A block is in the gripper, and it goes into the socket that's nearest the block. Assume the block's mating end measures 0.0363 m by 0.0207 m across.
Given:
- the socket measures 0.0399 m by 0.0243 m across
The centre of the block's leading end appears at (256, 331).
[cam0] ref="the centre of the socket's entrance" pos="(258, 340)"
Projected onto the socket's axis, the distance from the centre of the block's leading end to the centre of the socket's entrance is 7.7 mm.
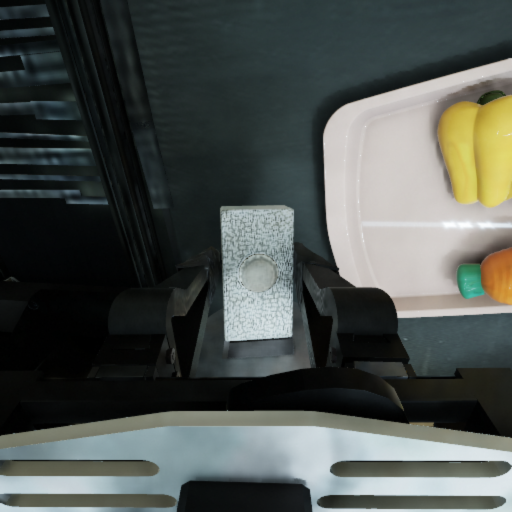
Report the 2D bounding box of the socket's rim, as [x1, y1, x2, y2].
[221, 324, 294, 358]
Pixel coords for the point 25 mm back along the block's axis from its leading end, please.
(256, 288)
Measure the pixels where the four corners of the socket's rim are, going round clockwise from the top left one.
(226, 328), (291, 324), (294, 354), (221, 358)
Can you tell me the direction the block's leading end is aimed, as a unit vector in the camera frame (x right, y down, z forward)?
[0.01, 0.97, 0.23]
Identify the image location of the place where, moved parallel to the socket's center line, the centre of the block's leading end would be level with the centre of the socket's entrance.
(258, 341)
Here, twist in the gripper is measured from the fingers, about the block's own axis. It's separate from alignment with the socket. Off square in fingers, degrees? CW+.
-8°
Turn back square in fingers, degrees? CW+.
+8°
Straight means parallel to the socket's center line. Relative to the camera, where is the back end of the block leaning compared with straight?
Away from the camera
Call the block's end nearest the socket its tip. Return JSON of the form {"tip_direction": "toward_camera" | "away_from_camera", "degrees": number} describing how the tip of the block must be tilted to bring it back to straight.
{"tip_direction": "away_from_camera", "degrees": 15}
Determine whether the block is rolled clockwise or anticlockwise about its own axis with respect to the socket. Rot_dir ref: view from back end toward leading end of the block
Anticlockwise
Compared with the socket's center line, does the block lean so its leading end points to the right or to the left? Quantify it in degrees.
8 degrees left
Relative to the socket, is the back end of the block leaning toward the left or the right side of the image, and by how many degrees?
Toward the right side, 8 degrees
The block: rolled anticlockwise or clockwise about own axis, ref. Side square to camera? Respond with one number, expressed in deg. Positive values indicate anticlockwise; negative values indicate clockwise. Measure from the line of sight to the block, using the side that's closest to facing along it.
7
